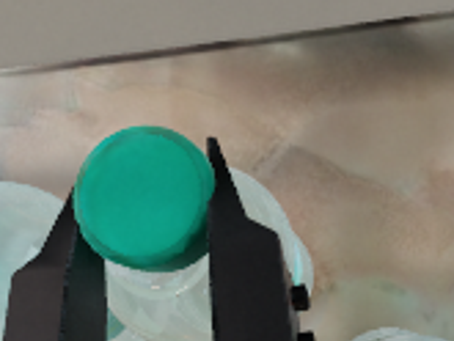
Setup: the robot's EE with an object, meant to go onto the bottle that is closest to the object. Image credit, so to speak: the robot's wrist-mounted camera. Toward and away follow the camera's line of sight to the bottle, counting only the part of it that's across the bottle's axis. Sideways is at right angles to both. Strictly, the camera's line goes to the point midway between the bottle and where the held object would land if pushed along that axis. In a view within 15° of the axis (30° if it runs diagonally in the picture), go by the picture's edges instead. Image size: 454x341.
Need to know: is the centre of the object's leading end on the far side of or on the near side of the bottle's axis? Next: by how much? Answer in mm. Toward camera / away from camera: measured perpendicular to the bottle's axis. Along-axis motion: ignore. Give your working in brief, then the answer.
Leading end at (161,206), bottle at (139,234)
Gap along the axis ≈ 15.5 mm
Pushed straight on, it lands at (177,216)
Its miss has a component of 24.9 px to the near side
Scale that way ≈ 3.82 px/mm
Offset = 24.9 / 3.82 = 6.5 mm
Final answer: Near side, 6.5 mm

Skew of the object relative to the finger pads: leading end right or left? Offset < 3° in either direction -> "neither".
neither

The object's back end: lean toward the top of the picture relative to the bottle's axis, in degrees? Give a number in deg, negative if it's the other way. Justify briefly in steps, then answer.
Leading end at (161,206)
10 mm back along its center line: (149,199)
If it were straight, that would be at (149,199)
The difference has a component of 0.7 px toward the bottom of the picture
At about 4.63 px/mm, that's 0.7 / 4.63 = 0.2 mm
Its back end leans asin(0.2 / 10) = 1° that way, so its leading end points toward the top of the picture
Final answer: -1

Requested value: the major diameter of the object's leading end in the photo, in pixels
134 px

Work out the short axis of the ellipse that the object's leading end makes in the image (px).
128 px

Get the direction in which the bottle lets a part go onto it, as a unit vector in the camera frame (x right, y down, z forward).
[0.24, 0.40, 0.88]

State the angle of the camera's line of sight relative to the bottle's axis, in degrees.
18°

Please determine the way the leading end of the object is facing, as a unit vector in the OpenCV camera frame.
[0.24, 0.39, 0.89]
